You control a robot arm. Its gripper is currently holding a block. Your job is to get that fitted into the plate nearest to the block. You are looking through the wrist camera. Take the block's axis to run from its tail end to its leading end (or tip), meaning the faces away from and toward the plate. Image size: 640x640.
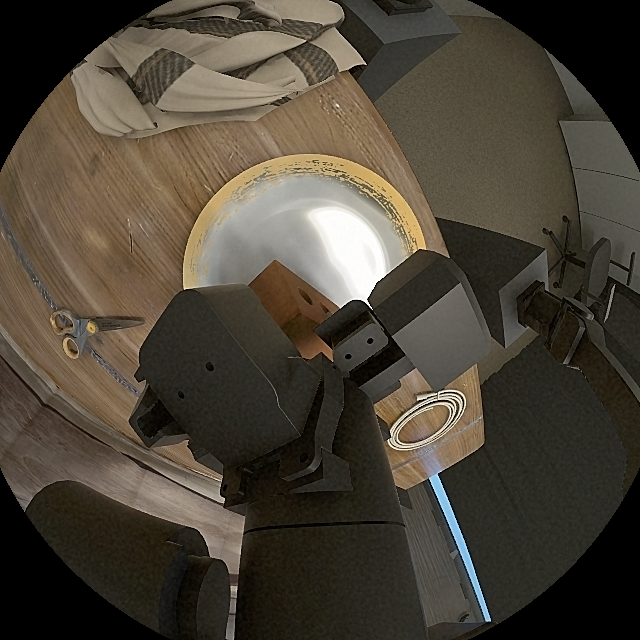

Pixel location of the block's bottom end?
x=297, y=298
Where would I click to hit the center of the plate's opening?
x=310, y=289
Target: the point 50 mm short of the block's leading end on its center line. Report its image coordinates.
x=320, y=344
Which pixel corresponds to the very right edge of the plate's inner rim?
x=425, y=267
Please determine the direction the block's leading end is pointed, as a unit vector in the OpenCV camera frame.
[-0.40, -0.74, 0.54]
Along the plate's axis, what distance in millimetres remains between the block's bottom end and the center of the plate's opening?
Can't tell exactly at this size: roughly 18 to 42 mm. A closer look would help.
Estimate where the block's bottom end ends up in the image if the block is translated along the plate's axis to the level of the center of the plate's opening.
x=296, y=288
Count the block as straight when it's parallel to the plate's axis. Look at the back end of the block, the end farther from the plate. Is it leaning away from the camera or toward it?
Away
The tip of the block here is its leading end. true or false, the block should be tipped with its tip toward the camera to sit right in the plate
false
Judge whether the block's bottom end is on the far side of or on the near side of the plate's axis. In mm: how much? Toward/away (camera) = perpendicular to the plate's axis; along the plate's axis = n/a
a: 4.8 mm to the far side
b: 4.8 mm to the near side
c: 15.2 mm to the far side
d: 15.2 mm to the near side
b
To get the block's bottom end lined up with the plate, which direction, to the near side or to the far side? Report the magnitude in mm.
Far side, 4.8 mm
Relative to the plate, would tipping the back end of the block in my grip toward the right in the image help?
No
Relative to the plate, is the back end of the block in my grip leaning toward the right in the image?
Yes
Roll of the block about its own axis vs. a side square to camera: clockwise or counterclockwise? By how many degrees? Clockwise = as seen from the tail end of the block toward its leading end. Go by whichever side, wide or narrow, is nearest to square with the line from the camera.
Counterclockwise, 21°
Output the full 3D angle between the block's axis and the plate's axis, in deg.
29°
